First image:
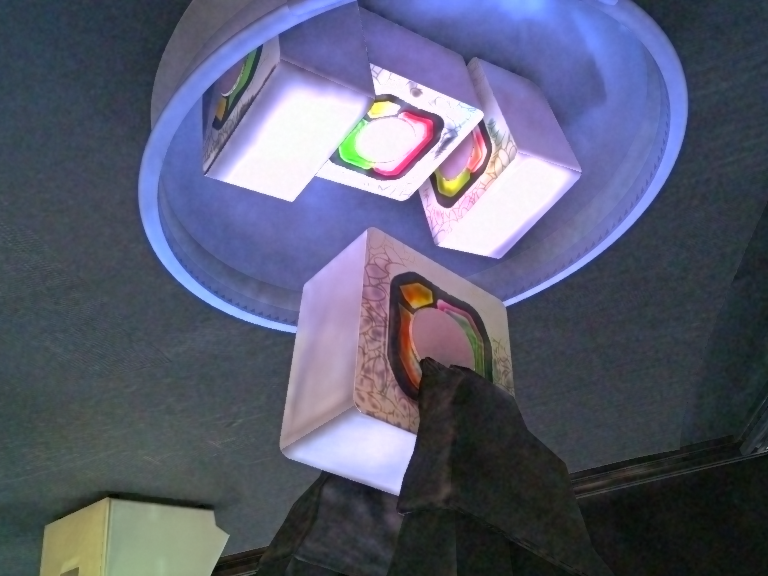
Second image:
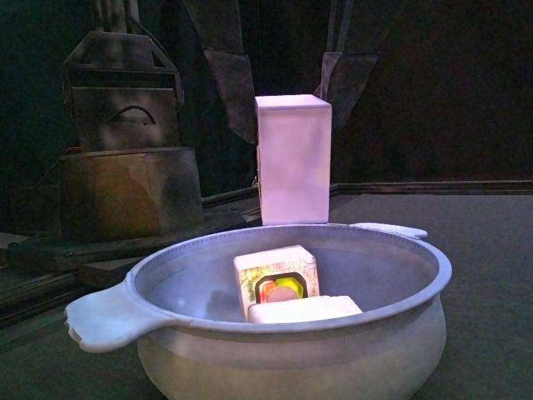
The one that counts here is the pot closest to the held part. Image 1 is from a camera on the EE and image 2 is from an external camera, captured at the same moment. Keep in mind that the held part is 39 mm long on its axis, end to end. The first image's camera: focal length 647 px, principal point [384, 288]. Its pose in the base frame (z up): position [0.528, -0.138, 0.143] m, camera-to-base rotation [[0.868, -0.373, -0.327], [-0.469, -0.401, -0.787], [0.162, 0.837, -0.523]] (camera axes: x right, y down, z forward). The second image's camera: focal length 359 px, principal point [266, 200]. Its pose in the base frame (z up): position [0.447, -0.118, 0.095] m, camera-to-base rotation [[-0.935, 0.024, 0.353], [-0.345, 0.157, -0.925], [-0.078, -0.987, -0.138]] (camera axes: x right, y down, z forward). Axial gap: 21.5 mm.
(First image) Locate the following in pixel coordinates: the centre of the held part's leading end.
[406, 291]
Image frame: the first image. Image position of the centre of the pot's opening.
[417, 211]
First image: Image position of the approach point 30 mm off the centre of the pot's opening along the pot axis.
[444, 324]
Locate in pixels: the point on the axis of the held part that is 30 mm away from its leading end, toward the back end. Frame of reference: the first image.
[403, 420]
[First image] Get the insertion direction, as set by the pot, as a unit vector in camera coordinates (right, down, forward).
[-0.16, -0.84, 0.52]
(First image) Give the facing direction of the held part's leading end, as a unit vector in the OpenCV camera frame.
[0.04, -0.78, 0.63]
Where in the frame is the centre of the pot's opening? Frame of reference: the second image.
[283, 256]
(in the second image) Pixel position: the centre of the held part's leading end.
[289, 205]
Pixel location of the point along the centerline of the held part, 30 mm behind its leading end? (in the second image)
[288, 126]
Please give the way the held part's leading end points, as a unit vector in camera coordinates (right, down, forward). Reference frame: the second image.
[0.03, 0.93, 0.36]
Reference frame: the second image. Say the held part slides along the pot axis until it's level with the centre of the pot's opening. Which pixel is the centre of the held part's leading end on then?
[293, 260]
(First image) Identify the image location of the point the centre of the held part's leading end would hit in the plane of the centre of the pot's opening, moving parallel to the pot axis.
[389, 211]
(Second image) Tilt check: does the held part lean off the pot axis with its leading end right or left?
Left
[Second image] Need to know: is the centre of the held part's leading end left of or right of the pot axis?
Right
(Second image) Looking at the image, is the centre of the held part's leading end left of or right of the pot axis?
Right
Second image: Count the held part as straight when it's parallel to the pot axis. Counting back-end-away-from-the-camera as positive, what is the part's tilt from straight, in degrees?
-13 degrees
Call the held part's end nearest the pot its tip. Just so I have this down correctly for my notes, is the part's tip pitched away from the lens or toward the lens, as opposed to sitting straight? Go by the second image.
Away
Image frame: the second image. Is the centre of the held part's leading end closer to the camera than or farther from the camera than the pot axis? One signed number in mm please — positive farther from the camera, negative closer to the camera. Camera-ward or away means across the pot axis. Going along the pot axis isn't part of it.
-5.5
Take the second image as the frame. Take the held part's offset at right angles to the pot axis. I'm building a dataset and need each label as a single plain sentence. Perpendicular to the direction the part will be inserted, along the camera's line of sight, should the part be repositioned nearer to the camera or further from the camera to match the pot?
It should be repositioned further from the camera.
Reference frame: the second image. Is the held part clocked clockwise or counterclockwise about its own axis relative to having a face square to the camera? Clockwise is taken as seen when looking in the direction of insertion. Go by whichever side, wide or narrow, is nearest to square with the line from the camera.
Counterclockwise
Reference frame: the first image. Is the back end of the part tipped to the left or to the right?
left
